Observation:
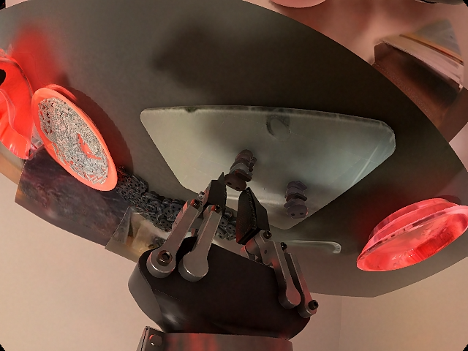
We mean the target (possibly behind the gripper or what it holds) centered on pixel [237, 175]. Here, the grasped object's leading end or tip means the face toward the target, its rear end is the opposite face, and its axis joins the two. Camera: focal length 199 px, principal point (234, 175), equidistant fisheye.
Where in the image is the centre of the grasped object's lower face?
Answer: (236, 179)
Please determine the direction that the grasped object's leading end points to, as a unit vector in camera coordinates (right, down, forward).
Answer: [0.31, -0.81, 0.49]
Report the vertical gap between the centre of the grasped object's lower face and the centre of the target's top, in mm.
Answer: 2
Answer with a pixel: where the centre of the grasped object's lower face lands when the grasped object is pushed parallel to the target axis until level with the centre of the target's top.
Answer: (236, 177)
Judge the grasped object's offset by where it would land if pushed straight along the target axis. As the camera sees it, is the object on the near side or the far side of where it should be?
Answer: the far side
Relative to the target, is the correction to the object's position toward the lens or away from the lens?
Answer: Toward the lens
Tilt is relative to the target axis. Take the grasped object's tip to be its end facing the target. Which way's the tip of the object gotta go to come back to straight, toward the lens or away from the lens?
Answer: Away
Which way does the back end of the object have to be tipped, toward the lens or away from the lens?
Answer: Toward the lens
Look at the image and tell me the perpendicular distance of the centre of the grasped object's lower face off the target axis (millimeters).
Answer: 2
